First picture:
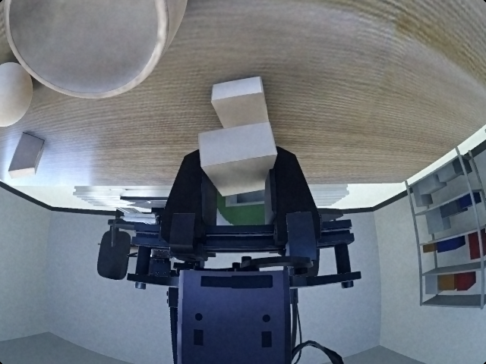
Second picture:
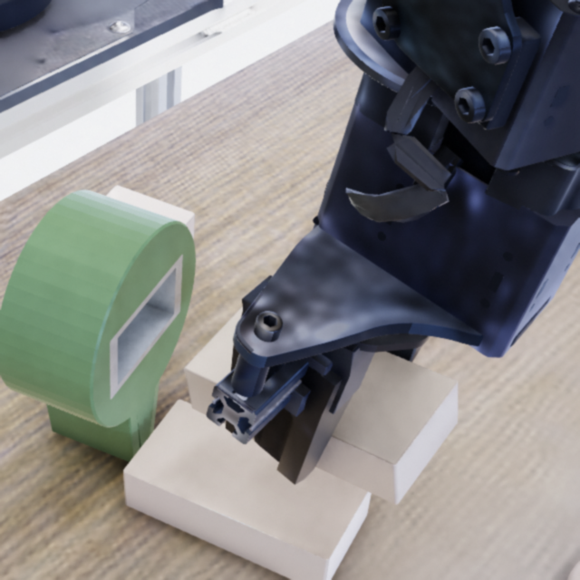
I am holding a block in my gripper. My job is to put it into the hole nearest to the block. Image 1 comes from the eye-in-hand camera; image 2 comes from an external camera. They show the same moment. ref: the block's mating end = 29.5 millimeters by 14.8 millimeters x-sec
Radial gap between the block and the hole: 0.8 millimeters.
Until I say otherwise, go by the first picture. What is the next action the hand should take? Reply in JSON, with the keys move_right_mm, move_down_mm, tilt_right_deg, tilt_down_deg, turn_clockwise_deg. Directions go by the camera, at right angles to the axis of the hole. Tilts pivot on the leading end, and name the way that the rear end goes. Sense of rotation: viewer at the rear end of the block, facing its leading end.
{"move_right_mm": 0.5, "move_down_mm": 0.0, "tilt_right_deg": -11, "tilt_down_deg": -7, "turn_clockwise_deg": 7}
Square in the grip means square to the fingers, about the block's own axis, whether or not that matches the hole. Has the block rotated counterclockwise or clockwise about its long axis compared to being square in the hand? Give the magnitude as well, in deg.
Counterclockwise, 8°
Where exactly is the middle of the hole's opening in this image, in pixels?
(250, 191)
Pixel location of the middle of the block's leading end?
(242, 181)
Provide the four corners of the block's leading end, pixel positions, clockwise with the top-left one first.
(219, 174), (262, 167), (267, 189), (222, 196)
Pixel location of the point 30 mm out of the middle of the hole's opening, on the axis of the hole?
(240, 176)
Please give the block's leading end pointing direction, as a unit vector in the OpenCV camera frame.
[0.05, 0.25, 0.97]
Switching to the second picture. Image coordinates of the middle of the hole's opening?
(147, 325)
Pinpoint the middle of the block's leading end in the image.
(221, 351)
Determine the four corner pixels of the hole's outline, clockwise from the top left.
(175, 267), (174, 313), (117, 385), (117, 338)
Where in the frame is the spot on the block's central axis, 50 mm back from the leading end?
(391, 425)
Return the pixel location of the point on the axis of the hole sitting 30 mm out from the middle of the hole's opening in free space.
(252, 364)
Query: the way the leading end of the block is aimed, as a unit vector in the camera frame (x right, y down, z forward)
[-0.83, -0.33, 0.46]
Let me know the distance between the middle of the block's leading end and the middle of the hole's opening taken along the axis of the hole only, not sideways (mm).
21 mm
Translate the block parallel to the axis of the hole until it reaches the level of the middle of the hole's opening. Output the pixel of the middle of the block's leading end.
(148, 324)
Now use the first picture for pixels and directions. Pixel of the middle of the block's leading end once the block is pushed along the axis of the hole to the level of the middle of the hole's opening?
(249, 191)
